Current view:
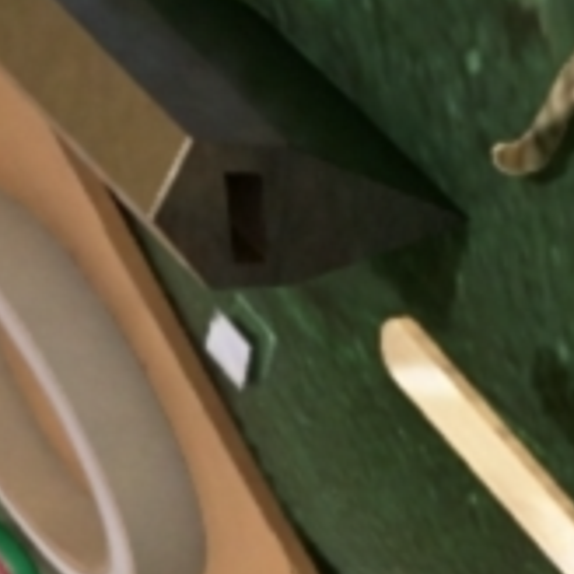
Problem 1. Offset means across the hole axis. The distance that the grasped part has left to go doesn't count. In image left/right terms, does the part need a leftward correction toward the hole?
Yes

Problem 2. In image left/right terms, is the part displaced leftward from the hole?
No

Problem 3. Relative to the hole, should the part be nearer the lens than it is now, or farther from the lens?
Nearer

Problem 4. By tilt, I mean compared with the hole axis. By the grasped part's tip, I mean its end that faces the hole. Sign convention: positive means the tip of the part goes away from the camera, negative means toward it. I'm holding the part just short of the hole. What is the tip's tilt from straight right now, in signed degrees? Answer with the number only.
-8.7
